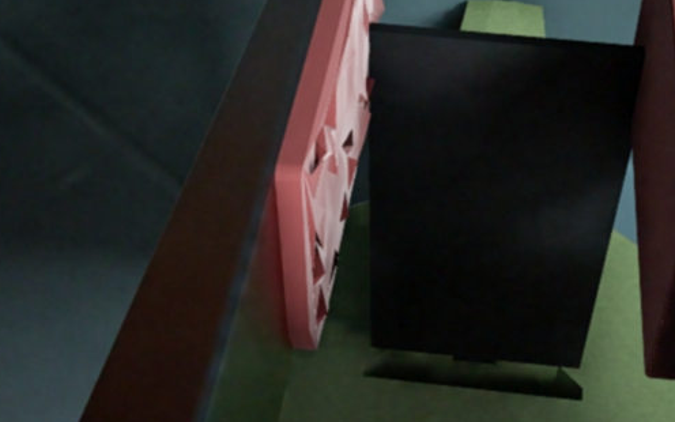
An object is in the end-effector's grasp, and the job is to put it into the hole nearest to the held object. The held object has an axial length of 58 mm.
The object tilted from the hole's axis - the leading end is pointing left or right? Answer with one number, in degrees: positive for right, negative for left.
1
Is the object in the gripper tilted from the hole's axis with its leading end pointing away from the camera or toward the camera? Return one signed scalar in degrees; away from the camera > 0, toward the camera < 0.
1
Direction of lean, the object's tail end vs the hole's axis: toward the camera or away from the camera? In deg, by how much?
1° toward
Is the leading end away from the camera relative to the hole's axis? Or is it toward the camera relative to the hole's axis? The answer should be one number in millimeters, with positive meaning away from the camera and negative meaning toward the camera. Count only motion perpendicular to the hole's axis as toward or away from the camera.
2.4
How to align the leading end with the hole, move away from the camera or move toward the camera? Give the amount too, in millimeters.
2.4 mm toward
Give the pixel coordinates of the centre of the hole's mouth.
(473,371)
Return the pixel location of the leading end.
(474,357)
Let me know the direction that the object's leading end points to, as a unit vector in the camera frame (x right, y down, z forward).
[-0.02, 0.67, 0.74]
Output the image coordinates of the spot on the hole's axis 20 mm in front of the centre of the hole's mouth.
(485,279)
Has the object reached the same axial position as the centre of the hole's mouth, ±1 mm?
Yes
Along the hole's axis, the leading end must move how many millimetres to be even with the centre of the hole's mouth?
0.1 mm
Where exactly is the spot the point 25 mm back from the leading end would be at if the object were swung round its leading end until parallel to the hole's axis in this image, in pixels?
(490,237)
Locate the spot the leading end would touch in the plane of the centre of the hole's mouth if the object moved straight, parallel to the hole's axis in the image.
(474,357)
